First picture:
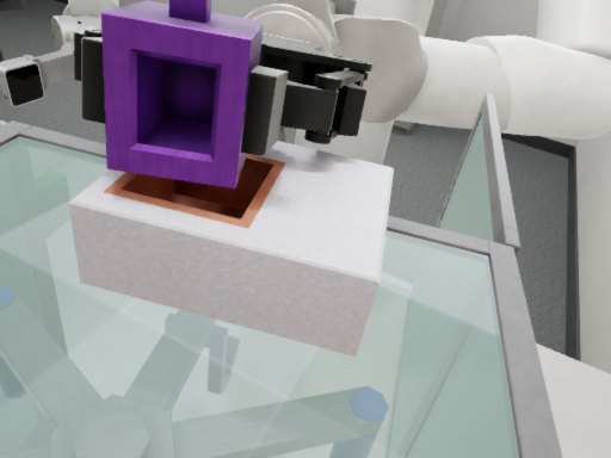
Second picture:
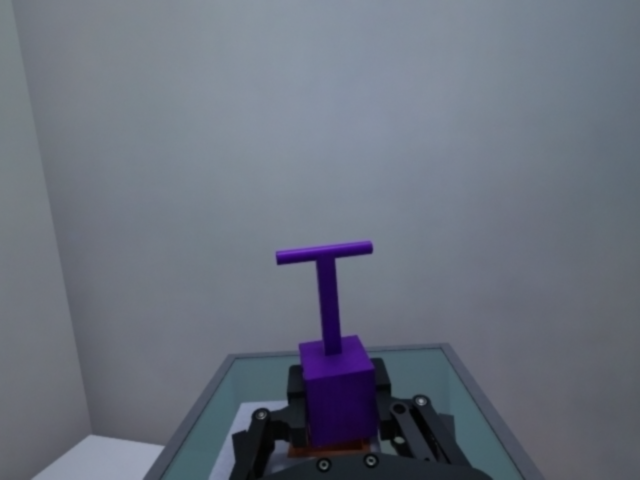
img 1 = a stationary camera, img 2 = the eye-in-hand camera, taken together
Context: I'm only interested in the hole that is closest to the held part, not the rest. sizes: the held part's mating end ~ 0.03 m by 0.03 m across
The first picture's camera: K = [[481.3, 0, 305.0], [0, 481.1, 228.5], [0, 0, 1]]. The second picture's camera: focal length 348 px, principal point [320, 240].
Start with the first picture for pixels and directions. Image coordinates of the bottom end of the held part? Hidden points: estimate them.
[186, 156]

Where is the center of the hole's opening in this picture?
[203, 175]

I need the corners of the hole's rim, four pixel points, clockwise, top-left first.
[120, 189], [174, 140], [273, 164], [240, 219]

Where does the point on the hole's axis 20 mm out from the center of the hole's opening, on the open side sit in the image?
[206, 104]

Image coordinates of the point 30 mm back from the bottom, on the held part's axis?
[192, 35]

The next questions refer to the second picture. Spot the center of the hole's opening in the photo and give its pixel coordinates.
[329, 427]

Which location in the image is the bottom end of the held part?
[338, 418]

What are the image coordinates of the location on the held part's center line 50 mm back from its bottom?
[331, 322]

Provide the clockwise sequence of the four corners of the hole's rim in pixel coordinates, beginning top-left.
[300, 409], [358, 406], [363, 449], [294, 452]

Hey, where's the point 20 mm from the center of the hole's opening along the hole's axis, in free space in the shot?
[326, 389]

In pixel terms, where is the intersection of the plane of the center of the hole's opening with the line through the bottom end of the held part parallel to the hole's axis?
[339, 426]

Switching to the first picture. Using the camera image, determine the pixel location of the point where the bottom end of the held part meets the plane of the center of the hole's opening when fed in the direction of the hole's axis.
[185, 172]

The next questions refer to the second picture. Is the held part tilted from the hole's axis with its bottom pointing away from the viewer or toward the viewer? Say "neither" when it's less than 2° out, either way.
Away

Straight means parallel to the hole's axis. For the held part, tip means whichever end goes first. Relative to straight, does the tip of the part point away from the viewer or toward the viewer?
away

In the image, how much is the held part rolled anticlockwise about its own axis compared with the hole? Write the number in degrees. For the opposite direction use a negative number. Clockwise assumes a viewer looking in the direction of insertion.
10

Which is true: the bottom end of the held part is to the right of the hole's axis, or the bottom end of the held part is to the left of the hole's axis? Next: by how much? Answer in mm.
Right, 5 mm

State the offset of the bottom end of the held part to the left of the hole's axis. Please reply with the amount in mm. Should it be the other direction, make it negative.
-5

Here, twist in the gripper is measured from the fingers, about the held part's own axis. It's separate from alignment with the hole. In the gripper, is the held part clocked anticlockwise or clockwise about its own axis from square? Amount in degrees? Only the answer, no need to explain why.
Anticlockwise, 7°

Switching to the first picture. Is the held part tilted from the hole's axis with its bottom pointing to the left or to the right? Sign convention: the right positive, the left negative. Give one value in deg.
-2

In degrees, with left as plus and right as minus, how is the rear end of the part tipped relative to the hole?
-2°

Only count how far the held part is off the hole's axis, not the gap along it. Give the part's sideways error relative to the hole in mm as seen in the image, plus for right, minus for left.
-5 mm
